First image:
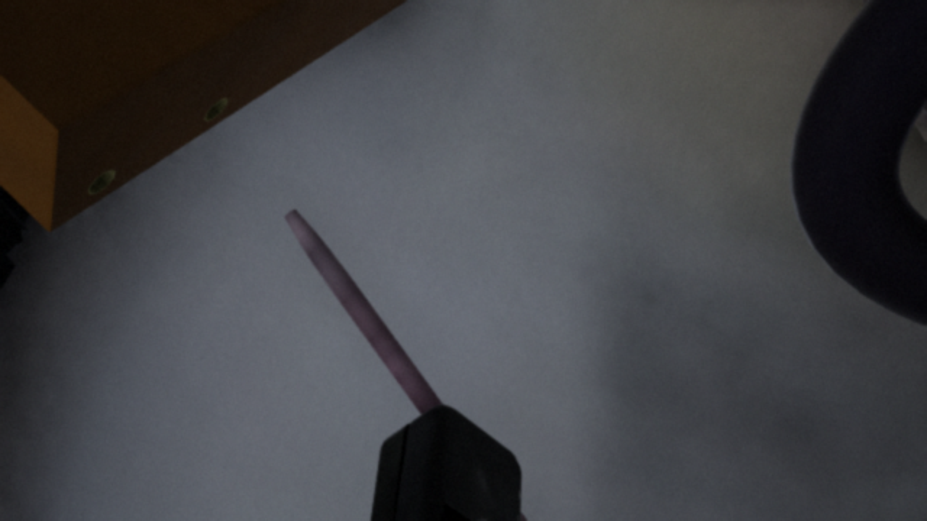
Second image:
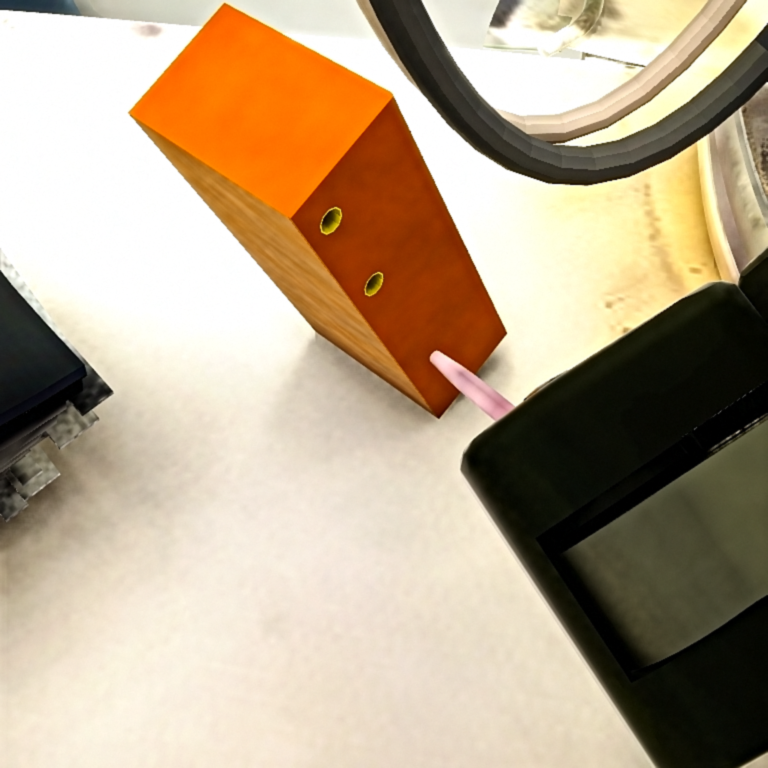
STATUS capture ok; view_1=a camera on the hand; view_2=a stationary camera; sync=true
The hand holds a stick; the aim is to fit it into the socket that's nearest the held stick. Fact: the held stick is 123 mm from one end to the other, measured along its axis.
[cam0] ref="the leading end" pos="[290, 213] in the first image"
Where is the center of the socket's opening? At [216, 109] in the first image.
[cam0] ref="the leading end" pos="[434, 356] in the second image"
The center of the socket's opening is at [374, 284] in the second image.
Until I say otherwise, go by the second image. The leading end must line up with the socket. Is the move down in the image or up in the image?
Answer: Up

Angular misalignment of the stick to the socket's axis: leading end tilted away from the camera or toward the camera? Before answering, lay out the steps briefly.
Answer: If it were straight, the stick would be seen about 64° from end-on
It's seen about 55° from end-on
Its back end leans 64 - 55 = 9° toward the camera, so its leading end points away from the camera
Answer: Away

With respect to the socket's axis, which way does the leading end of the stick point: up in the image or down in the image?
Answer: Up

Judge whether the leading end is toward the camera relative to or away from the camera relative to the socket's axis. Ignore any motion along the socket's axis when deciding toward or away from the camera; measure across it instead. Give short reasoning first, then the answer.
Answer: The second image: leading end at [434, 356], socket at [374, 284]
The first image: leading end at [290, 213], socket at [216, 109]
Let g be the gap along the axis, d the offset away from the second image's camera, and s the offset downward in the second image
s ≈ 5.2 mm
In the second image it looks 17.4 mm out along the axis: 0.86 g + 0.52 d - 0.01 s = 17.4
In the first image it looks 4.3 mm across the axis (down is positive): -0.93 d + 0.37 s = 4.3
Solving: g = 21.8 mm, d = -2.6 mm
Answer: Toward
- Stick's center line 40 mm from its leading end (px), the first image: [418, 391]
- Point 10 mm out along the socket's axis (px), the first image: [255, 147]
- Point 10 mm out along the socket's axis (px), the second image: [409, 307]
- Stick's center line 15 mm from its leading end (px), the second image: [485, 398]
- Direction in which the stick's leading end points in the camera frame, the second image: [-0.60, -0.53, 0.60]
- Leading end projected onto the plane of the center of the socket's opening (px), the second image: [354, 301]
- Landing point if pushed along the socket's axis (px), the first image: [204, 131]

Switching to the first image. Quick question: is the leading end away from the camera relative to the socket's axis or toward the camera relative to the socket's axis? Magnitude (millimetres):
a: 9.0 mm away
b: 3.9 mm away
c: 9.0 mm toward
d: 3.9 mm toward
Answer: b

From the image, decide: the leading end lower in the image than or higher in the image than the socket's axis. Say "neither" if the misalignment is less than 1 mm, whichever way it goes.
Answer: Lower

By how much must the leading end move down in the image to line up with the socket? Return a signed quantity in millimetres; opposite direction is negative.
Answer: -4.3
